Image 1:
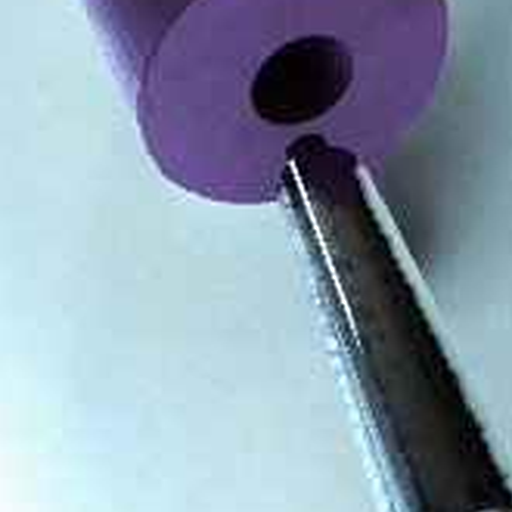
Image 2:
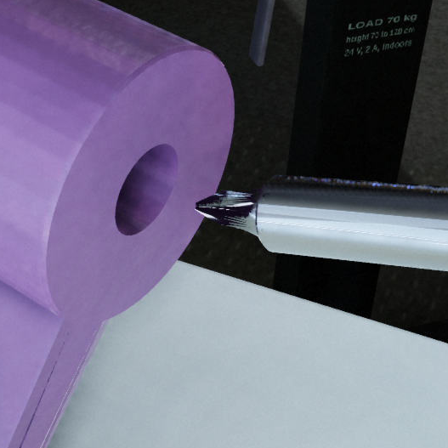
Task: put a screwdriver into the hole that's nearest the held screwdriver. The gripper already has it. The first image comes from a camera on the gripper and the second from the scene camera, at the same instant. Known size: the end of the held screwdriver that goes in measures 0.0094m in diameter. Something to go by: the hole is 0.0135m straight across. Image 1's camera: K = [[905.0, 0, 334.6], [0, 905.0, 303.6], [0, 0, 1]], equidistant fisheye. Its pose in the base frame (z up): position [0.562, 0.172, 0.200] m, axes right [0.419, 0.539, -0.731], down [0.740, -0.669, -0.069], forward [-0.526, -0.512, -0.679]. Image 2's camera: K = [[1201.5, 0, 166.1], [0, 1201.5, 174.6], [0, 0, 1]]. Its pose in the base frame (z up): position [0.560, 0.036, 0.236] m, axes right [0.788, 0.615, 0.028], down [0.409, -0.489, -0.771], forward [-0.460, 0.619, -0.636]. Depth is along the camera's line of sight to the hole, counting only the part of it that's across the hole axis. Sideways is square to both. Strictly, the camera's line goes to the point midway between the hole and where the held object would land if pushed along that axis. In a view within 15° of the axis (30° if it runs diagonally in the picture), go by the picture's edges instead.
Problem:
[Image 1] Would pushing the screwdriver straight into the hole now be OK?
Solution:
Not yet. Tilt the screwdriver's tail end 4° right and 21° farther from the camera, pivoting on its leading end. Move the screwdriver 3.7 mm right and 2.2 mm farther from the camera. Then guide it straight in.
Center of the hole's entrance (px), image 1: [303, 81]
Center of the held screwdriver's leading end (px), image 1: [302, 138]
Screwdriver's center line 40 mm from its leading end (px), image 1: [398, 370]
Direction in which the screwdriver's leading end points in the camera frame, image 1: [-0.21, -0.58, 0.78]
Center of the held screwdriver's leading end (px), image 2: [197, 206]
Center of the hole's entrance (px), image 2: [147, 190]
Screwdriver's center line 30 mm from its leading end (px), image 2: [419, 226]
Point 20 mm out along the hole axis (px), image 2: [271, 255]
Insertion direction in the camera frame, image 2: [-0.79, -0.41, 0.46]
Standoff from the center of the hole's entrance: 9.6 mm
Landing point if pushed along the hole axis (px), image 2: [138, 175]
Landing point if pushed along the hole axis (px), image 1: [270, 87]

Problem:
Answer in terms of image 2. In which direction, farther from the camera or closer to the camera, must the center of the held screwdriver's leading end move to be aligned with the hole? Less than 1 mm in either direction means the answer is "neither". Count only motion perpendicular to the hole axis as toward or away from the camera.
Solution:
Farther

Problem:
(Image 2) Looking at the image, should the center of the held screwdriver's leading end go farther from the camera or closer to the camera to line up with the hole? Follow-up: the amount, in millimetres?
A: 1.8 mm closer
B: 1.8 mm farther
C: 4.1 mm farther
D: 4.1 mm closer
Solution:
C
